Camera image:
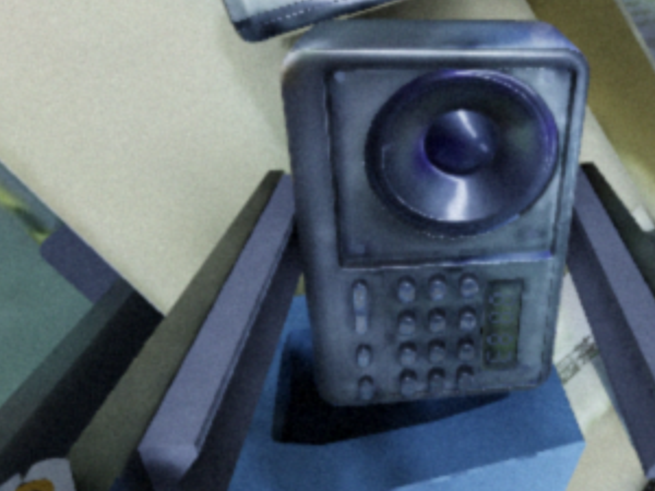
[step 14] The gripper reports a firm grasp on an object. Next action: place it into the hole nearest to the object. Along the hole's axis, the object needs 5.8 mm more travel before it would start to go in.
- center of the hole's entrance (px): (396, 366)
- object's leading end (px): (435, 355)
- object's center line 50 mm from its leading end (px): (436, 230)
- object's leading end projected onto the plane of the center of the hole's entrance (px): (433, 366)

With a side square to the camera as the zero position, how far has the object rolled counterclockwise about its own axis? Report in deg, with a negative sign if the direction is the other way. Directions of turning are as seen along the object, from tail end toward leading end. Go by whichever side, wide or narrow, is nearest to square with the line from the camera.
2

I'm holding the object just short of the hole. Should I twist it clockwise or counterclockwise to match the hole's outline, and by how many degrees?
Counterclockwise, 9 degrees.

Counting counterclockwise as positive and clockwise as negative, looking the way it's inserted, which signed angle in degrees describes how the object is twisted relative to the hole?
-9°

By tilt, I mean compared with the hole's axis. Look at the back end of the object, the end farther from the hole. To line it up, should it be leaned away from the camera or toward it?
Toward it

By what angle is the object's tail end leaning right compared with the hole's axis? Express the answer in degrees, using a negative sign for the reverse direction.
-7

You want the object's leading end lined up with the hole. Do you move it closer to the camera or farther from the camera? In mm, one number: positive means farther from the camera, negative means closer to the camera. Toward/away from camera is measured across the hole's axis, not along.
-2

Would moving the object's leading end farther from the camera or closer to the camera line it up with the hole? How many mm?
closer, 2 mm
